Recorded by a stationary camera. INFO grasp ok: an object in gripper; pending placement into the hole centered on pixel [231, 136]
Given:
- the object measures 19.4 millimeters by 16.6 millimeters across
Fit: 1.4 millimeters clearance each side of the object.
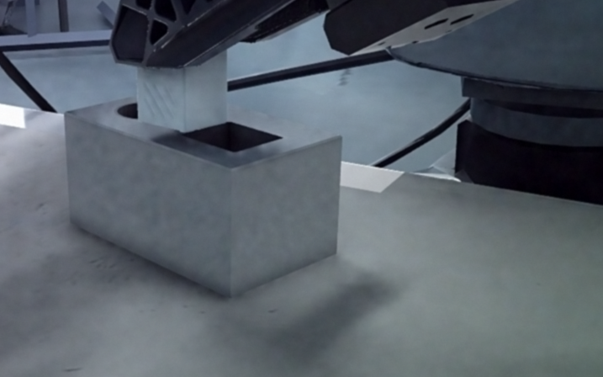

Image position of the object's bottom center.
(182, 122)

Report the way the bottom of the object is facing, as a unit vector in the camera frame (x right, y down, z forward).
[0.02, 0.95, 0.31]

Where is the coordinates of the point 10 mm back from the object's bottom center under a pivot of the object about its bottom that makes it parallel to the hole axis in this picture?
(182, 87)

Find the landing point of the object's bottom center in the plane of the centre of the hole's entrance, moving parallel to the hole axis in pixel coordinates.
(182, 137)

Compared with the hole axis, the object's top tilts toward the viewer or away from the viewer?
away

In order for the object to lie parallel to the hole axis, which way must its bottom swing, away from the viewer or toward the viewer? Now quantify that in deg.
4° away

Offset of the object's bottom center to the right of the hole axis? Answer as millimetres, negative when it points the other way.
-13.6
